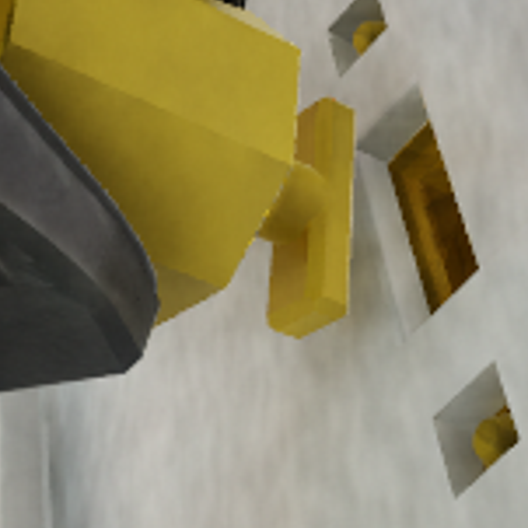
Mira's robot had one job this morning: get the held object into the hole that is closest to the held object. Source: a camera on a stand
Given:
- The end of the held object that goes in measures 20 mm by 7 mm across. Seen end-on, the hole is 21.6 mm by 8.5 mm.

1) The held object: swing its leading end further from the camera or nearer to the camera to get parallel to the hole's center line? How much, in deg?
1° further
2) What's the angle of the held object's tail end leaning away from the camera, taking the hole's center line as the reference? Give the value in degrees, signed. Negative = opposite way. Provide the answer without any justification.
+1
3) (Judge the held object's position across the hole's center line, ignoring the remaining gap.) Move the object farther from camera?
No
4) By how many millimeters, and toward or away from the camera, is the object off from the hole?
4.8 mm away from the camera.
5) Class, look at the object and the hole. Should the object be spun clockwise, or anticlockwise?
anticlockwise
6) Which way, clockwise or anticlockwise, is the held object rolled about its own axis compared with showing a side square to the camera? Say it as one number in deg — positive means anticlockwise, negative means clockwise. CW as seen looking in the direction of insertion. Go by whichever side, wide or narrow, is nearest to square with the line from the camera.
+34
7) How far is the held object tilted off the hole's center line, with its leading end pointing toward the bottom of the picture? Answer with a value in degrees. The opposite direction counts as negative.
-1
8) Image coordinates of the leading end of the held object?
(333, 222)
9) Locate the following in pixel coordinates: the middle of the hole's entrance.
(407, 202)
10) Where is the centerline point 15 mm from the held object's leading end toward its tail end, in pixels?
(189, 161)
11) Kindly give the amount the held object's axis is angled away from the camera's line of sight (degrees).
57
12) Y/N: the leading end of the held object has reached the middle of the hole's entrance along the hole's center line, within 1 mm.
No
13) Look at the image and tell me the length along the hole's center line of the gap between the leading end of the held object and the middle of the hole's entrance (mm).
2.9
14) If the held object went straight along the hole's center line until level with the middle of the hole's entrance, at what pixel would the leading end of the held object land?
(358, 233)
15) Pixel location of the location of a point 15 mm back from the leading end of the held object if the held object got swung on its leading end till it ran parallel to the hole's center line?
(191, 159)
